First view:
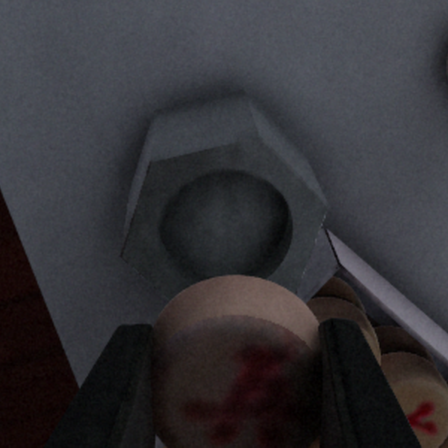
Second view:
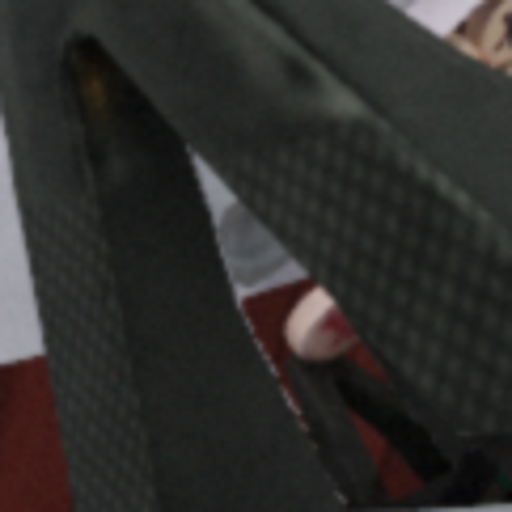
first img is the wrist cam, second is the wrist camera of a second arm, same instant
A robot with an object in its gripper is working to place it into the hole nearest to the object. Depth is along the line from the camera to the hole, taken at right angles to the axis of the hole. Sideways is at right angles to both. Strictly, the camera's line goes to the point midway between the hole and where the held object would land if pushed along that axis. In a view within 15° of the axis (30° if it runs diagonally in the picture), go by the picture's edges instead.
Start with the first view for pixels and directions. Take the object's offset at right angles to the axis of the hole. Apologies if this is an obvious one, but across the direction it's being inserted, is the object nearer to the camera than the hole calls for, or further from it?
nearer

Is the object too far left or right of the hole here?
left

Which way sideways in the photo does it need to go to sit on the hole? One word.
right

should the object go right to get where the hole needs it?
yes

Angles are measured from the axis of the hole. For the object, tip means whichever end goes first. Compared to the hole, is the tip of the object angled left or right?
Right.

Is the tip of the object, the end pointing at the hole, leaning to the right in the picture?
Yes

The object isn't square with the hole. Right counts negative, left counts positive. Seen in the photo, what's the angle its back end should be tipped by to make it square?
-6°
